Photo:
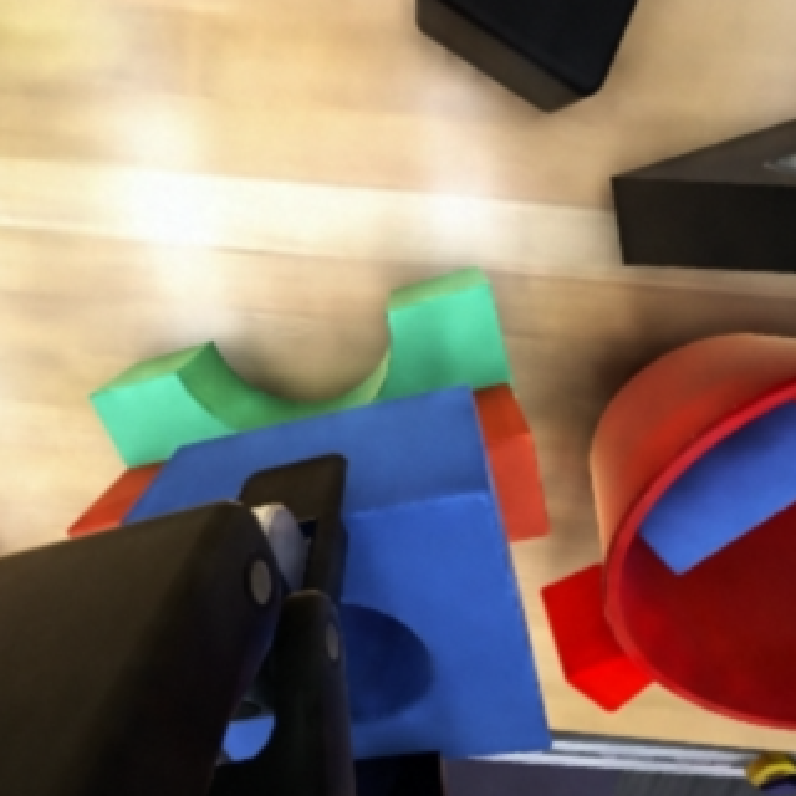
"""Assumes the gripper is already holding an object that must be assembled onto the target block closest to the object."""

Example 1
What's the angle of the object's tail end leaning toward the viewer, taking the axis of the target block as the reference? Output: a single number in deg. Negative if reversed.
-5
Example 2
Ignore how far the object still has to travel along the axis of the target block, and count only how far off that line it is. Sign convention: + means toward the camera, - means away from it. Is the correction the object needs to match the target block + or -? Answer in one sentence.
The correction is -.
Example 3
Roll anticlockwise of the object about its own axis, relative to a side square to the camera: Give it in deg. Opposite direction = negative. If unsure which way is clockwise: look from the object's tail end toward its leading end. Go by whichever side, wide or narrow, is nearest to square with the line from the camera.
24
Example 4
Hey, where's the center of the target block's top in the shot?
(303, 536)
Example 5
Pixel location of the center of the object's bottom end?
(362, 529)
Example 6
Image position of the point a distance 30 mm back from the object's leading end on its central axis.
(346, 630)
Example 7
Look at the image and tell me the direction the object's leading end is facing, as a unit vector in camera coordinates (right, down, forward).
[0.05, -0.43, 0.90]
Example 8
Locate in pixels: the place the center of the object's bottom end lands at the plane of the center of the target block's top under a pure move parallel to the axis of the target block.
(366, 497)
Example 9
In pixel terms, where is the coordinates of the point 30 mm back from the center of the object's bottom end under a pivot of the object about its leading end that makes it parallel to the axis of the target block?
(348, 622)
